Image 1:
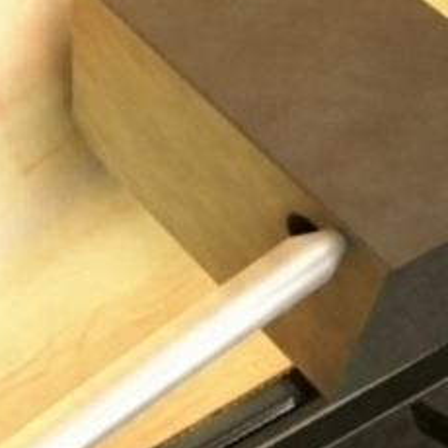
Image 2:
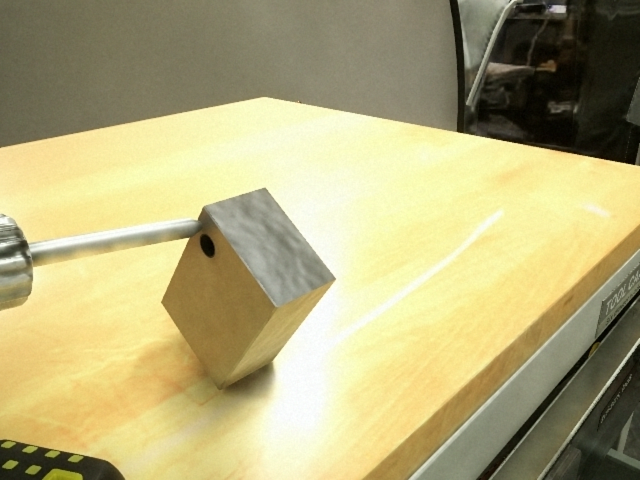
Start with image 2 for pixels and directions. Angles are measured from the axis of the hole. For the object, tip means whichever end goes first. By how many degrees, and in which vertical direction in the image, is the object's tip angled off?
8° down

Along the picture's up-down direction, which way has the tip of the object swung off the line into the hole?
Downward

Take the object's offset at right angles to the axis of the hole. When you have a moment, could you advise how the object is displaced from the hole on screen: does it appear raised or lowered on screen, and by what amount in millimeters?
Raised, 6.9 mm

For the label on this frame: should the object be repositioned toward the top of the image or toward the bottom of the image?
Bottom

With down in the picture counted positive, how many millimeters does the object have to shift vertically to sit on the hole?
6.9 mm

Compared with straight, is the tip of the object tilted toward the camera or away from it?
The tip is tilted 4° away from the camera.

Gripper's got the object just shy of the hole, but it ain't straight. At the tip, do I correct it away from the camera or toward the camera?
Toward
